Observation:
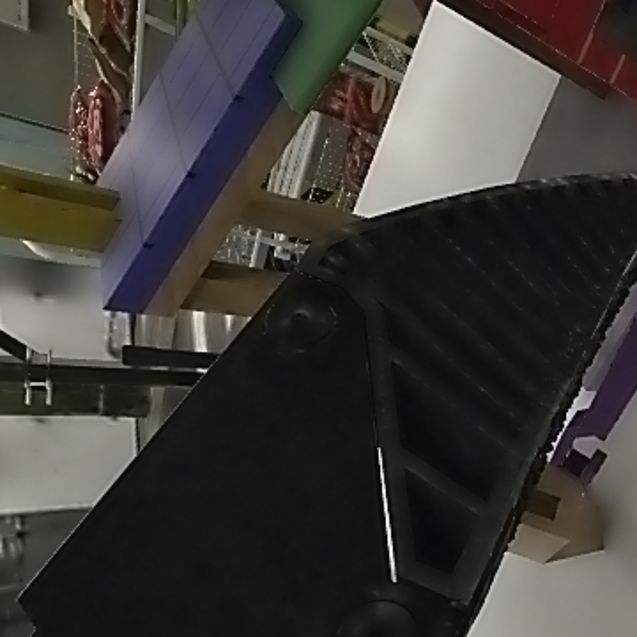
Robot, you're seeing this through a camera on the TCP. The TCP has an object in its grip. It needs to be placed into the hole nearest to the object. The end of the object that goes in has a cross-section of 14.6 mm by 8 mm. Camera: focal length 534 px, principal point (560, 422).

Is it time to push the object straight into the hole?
No. Tilt the object's tail end 4° toward the bottom of the picture, pivoting on its leading end. Roll it 15° counterclockwise, as seen from its tail end. Shift the object 5.4 mm left and 2.7 mm toward the bottom of the picture. Then guide it straight in.
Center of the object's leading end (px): (573, 467)
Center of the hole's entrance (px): (537, 502)
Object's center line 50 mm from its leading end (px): (619, 387)
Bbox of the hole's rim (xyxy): [514, 484, 560, 520]
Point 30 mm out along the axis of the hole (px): (553, 478)
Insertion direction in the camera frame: [-0.22, 0.39, 0.89]
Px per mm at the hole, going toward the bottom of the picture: 2.6
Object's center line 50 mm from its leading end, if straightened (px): (622, 400)
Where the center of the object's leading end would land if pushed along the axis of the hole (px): (551, 496)
